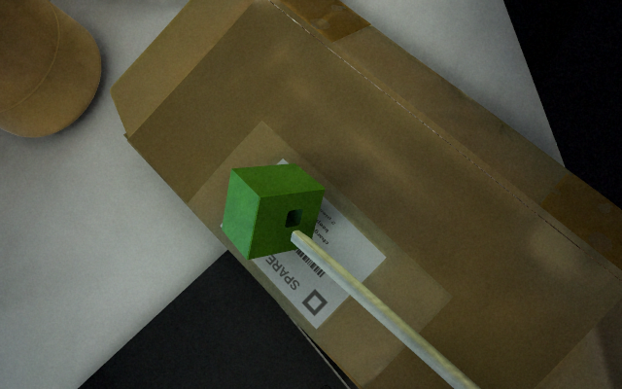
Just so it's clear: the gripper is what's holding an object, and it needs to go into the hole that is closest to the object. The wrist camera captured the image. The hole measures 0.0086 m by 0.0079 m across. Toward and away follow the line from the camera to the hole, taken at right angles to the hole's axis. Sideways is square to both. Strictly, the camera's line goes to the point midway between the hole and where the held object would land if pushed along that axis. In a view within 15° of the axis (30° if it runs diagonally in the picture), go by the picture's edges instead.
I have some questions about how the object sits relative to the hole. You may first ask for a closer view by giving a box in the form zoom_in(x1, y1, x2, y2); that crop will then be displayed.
zoom_in(260, 170, 360, 270)
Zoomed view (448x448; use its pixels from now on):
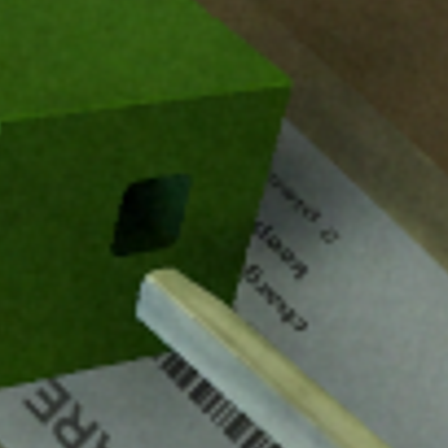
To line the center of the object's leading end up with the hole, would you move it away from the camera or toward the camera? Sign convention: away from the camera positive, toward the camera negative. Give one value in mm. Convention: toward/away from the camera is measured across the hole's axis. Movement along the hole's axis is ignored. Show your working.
Leading end at [152, 289], hole at [151, 215]
Gap along the axis ≈ 8.1 mm
Pushed straight in, it lands at [105, 242]
Its miss has a component of 13.2 px toward the camera
Scale that way ≈ 7.05 px/mm
Offset = 13.2 / 7.05 = 1.9 mm
Answer: 1.9
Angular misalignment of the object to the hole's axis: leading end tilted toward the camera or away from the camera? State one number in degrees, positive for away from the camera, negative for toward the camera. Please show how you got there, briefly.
If it were straight, the object would be seen about 50° from end-on
It's seen about 56° from end-on
Its rear end leans 56 - 50 = 6° away from the camera, so its leading end points toward the camera
Answer: -6
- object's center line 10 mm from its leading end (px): [223, 352]
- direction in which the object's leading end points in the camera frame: [-0.64, -0.50, 0.58]
